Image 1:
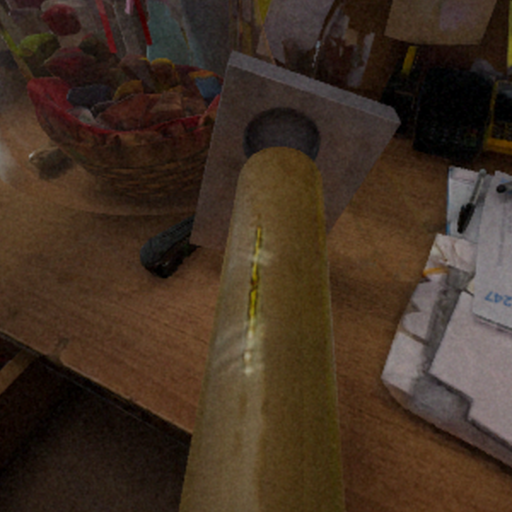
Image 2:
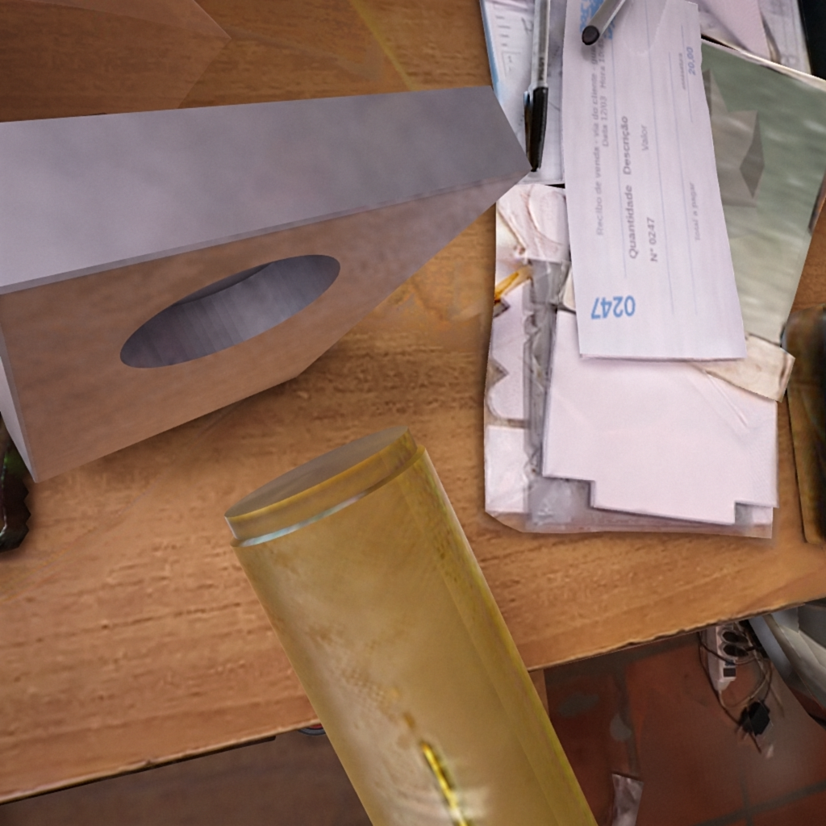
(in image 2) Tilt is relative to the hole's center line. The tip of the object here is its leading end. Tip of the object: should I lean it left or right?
Left.
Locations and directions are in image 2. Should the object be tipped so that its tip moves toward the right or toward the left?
Its tip should move toward the left.
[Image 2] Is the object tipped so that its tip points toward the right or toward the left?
Its tip points toward the right.
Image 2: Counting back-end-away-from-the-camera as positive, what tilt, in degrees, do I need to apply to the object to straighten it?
-6 degrees
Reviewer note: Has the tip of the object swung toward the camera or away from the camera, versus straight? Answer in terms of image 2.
The tip has swung 6° toward the camera.
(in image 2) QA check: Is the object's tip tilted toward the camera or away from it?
The tip is tilted 6° toward the camera.
